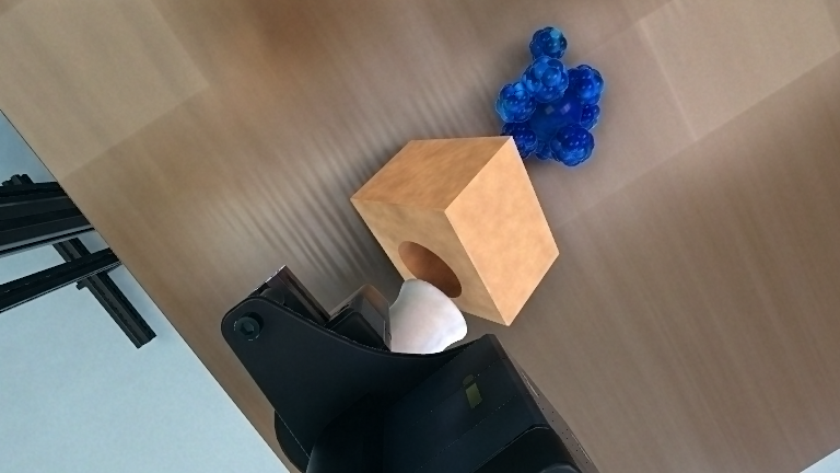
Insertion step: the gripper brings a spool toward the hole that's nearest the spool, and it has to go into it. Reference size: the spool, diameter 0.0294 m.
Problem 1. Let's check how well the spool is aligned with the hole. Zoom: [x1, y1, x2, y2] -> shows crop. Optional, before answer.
[330, 200, 540, 410]
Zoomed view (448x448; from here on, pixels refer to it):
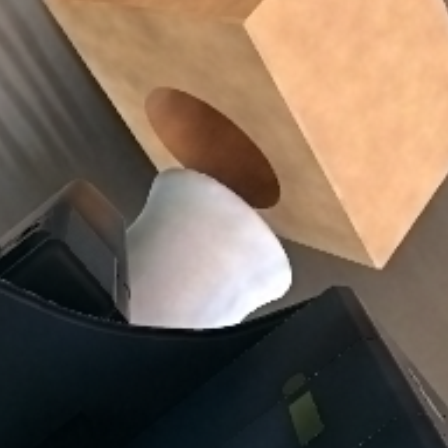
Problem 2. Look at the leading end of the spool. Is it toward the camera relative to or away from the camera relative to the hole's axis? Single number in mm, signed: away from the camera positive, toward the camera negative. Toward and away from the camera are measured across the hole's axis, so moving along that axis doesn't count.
0.0
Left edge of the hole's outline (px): [145, 95]
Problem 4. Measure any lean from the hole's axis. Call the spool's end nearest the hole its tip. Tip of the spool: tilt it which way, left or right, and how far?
3° to the left
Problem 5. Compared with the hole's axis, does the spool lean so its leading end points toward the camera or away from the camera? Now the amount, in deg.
Away, 5°
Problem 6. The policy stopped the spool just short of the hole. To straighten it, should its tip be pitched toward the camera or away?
Its tip should be pitched toward the camera.
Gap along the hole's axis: 10.3 mm
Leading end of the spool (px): [222, 231]
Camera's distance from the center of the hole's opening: 17.5 cm
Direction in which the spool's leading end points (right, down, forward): [0.62, -0.61, 0.50]
